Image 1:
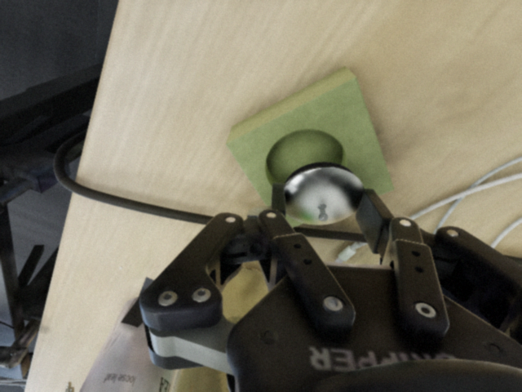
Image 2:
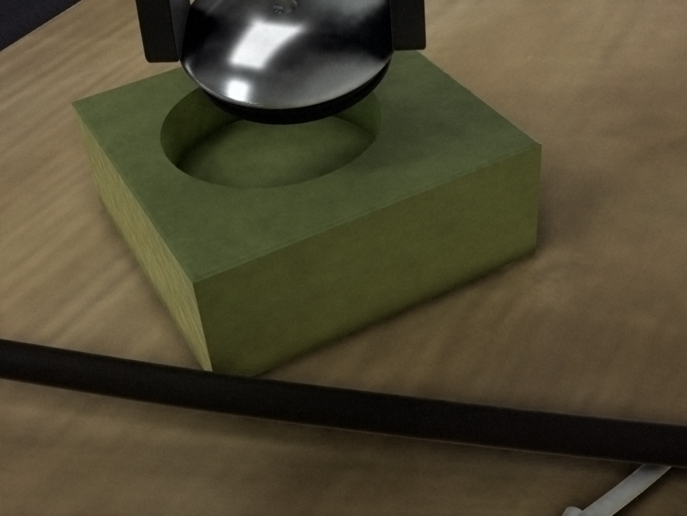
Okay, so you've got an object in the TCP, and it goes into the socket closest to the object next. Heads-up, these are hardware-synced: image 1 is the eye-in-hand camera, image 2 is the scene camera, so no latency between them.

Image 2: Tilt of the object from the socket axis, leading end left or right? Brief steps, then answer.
Leading end at [292, 54]
10 mm back along its center line: [287, 19]
If it were straight, that would be at [287, 14]
The difference has a component of 1.3 px left
At about 4.49 px/mm, that's 1.3 / 4.49 = 0.3 mm
Its back end leans asin(0.3 / 10) = 2° that way, so its leading end points right
Answer: Right

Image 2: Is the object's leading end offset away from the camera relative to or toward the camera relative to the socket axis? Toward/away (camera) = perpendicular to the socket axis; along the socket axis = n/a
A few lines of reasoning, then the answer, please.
Image 2: leading end at [292, 54], socket at [271, 121]
Image 1: leading end at [319, 190], socket at [305, 167]
Let g be the gap along the axis, d the offset away from image 2's camera, and s the offset to the right in image 2
s ≈ 7.1 mm
In image 2 it looks 14.5 mm out along the axis: 0.85 g + 0.53 d - 0.01 s = 14.5
In image 1 it looks 15.2 mm out along the axis: 0.49 g - 0.87 d + 0.1 s = 15.2
Solving: g = 20.4 mm, d = -5.2 mm
Answer: Toward

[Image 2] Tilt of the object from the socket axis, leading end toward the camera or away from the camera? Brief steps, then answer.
Leading end at [292, 54]
10 mm back along its center line: [287, 19]
If it were straight, that would be at [287, 14]
The difference has a component of 4.2 px toward the camera
At about 2.07 px/mm, that's 4.2 / 2.07 = 2.0 mm
Its back end leans asin(2.0 / 10) = 12° that way, so its leading end points away from the camera
Answer: Away
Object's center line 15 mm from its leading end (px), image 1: [322, 208]
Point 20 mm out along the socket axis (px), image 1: [308, 183]
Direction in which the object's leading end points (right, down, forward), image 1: [0.05, -0.73, 0.69]
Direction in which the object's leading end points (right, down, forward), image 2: [0.08, 0.61, 0.79]
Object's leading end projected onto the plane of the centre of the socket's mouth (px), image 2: [301, 129]
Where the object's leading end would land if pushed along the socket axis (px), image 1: [316, 173]
